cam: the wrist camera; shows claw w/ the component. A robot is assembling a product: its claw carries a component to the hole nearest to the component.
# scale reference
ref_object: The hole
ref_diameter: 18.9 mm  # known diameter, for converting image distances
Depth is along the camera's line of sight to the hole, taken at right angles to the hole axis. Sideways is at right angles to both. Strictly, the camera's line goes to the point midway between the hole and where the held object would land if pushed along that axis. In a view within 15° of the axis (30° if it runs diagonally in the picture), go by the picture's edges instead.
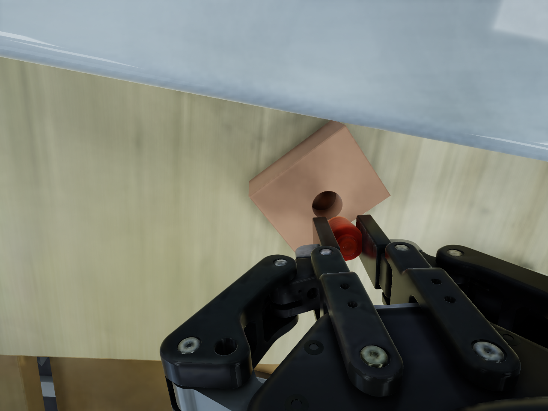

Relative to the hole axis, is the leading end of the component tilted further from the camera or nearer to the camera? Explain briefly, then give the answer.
If it were straight, the component would be seen about 28° from end-on
It's seen about 20° from end-on
Its back end leans 28 - 20 = 8° nearer to the camera, so its leading end points further from the camera
Answer: further

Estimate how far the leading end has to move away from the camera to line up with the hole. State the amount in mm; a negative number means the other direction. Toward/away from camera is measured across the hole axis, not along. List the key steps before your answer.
Leading end at (338, 229), hole at (327, 205)
Gap along the axis ≈ 18.0 mm
Pushed straight in, it lands at (331, 217)
Its miss has a component of 12.0 px further from the camera
Scale that way ≈ 1.47 px/mm
Offset = 12.0 / 1.47 = 8.2 mm
Answer: -8.2

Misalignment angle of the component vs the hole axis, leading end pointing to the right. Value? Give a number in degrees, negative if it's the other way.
1

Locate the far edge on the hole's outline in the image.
(334, 217)

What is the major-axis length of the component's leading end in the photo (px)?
28 px

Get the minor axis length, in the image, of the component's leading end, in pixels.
26 px

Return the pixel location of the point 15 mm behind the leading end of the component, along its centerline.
(342, 238)

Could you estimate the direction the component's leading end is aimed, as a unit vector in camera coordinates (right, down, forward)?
[0.02, -0.24, 0.97]

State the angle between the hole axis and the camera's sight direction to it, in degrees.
24 deg

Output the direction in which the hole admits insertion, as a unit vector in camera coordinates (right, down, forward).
[-0.06, -0.34, 0.94]

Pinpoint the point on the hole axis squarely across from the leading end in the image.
(334, 216)

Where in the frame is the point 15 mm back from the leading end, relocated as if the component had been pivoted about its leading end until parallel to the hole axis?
(345, 240)
